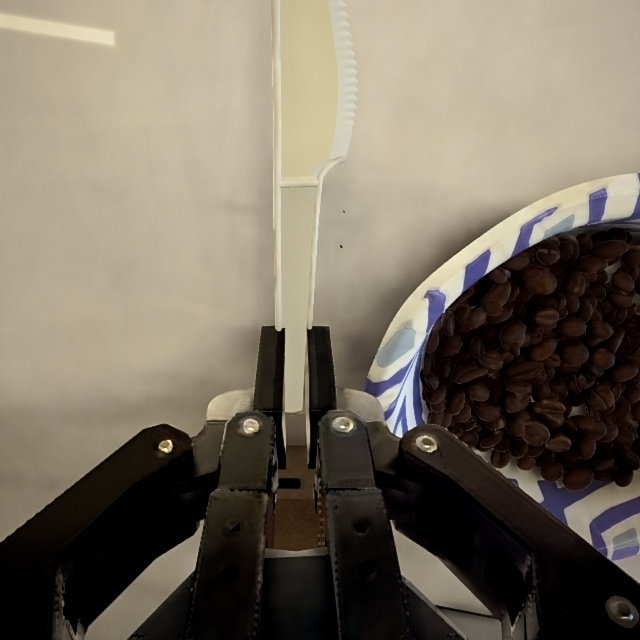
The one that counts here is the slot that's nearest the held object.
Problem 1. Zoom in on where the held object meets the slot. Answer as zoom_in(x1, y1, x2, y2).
zoom_in(190, 300, 430, 540)
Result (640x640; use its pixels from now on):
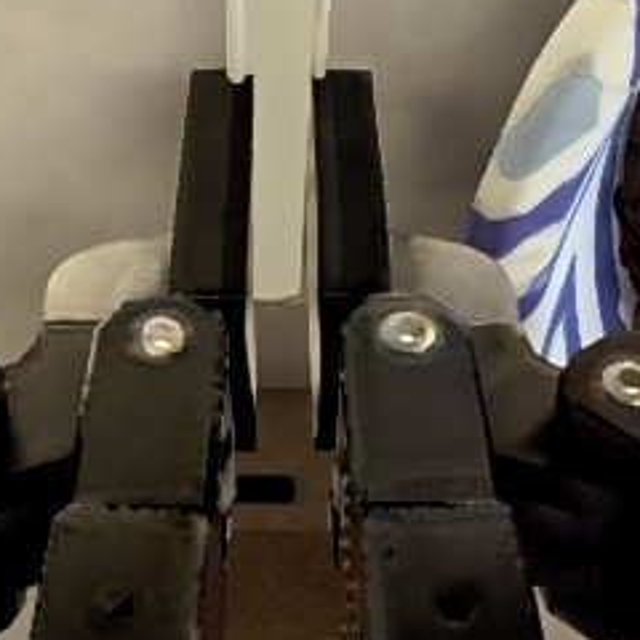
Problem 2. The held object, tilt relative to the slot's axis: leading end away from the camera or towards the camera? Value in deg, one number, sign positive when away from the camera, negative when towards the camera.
8
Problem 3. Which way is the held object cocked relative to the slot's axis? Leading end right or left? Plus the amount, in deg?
1 deg right
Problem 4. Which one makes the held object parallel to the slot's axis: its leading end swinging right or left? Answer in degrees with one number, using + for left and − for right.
1
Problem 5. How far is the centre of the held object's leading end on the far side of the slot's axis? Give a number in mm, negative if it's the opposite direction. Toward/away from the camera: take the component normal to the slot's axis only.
-3.8
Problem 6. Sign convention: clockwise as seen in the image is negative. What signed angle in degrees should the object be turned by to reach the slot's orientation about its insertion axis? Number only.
-4
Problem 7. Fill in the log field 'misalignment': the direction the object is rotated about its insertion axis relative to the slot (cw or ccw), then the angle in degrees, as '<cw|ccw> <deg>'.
ccw 4
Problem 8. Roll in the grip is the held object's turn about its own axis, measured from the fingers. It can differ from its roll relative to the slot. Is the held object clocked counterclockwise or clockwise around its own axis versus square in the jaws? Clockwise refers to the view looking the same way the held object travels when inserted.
counterclockwise
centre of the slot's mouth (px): (251, 489)
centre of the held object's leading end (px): (272, 303)
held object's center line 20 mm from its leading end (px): (274, 182)
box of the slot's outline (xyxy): [206, 475, 295, 503]
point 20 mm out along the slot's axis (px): (256, 376)
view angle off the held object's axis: 43 deg
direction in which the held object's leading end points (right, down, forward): [-0.04, 0.79, 0.61]
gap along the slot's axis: 35.0 mm
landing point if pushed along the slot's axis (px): (261, 510)
